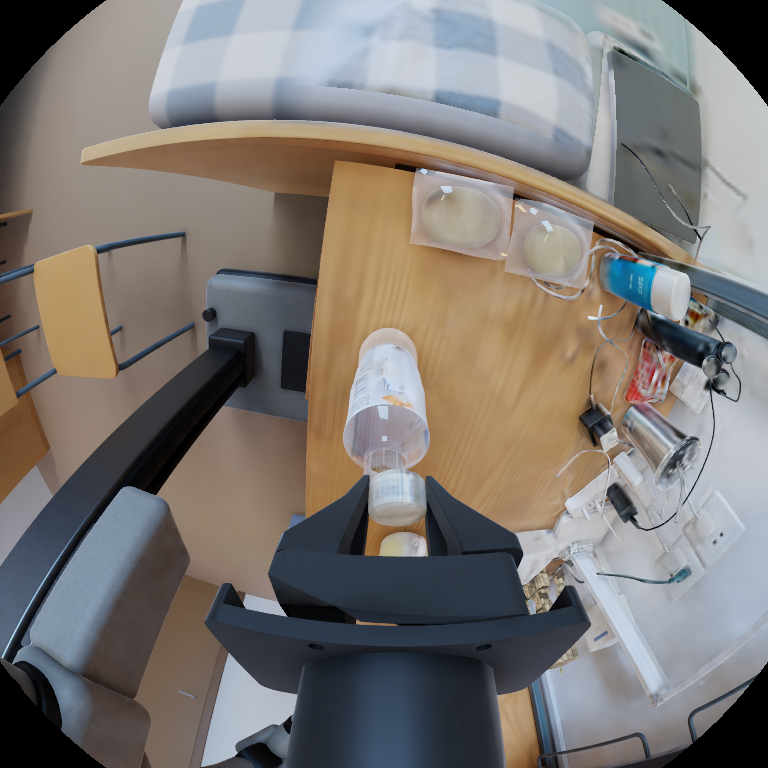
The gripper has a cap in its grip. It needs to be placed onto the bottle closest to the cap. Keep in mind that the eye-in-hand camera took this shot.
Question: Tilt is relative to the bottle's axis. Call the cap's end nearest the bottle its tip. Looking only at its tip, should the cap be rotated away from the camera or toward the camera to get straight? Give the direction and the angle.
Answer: Away from the camera, 12.0°

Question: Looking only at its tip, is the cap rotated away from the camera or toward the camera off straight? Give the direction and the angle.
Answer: Toward the camera, 12.0°

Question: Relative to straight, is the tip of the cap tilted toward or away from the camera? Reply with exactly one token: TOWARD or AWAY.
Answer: TOWARD

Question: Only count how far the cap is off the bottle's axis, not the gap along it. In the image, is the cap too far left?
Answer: No

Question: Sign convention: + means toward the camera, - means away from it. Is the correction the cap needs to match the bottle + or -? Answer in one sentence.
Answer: The correction is -.

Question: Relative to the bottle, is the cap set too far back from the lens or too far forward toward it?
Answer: Too far forward toward the lens, 12.8 mm.

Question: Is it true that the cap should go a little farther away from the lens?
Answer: Yes
